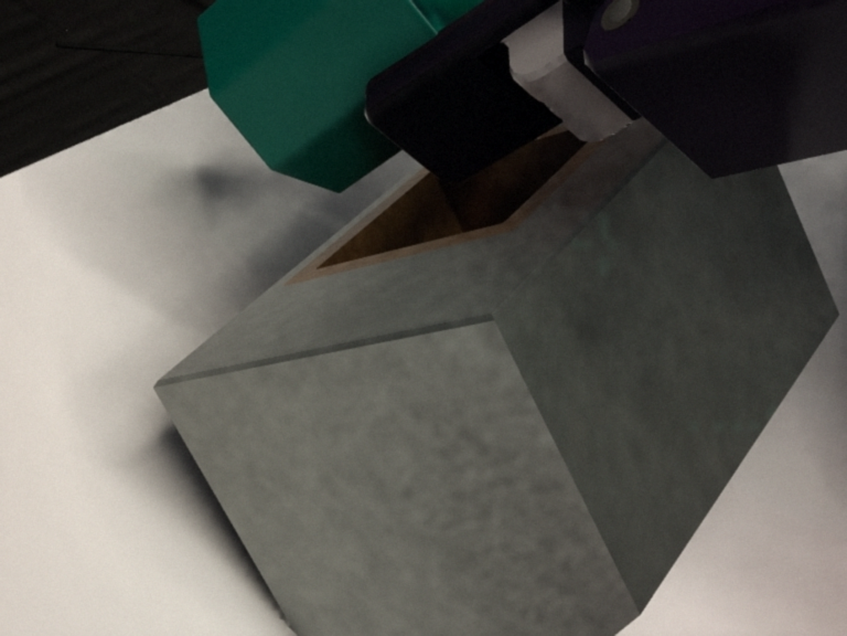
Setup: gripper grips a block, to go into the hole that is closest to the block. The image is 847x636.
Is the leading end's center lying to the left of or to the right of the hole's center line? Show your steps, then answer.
Leading end at x=437, y=118, hole at x=463, y=193
Gap along the axis ≈ 13.8 mm
Pushed straight in, it lands at x=472, y=191
Its miss has a component of 9.0 px to the right
Scale that way ≈ 5.93 px/mm
Offset = 9.0 / 5.93 = 1.5 mm
Answer: Right
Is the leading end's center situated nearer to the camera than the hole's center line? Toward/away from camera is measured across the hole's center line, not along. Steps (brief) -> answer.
Leading end at x=437, y=118, hole at x=463, y=193
Gap along the axis ≈ 13.8 mm
Pushed straight in, it lands at x=472, y=191
Its miss has a component of 1.8 px nearer to the camera
Scale that way ≈ 1.37 px/mm
Offset = 1.8 / 1.37 = 1.3 mm
Answer: Yes
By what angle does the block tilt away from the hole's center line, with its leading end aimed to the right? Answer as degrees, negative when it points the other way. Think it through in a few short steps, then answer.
Leading end at x=437, y=118
20 mm back along its center line: x=361, y=22
If it were straight, that would be at x=383, y=8
The difference has a component of 26.0 px to the left
At about 6.16 px/mm, that's 26.0 / 6.16 = 4.2 mm
Its back end leans asin(4.2 / 20) = 12° that way, so its leading end points to the right
Answer: 12
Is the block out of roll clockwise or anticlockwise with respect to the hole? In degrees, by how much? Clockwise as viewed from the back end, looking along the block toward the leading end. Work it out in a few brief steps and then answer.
Across its leading end, its midline runs from x=355, y=176 to x=526, y=56
Matched to the hole, that would run from x=365, y=166 to x=517, y=65
So it's rolled about 11° anticlockwise
Answer: Anticlockwise, 11°
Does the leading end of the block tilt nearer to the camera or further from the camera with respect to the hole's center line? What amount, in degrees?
Nearer, 4°
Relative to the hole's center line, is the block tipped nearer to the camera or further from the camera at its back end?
Further
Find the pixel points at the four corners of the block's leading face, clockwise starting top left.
x=375, y=154, x=543, y=35, x=508, y=77, x=334, y=199
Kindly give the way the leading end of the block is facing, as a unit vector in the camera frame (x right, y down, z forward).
[0.62, 0.76, 0.20]
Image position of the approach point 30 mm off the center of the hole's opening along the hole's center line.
x=385, y=33
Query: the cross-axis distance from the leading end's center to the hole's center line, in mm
2.0 mm
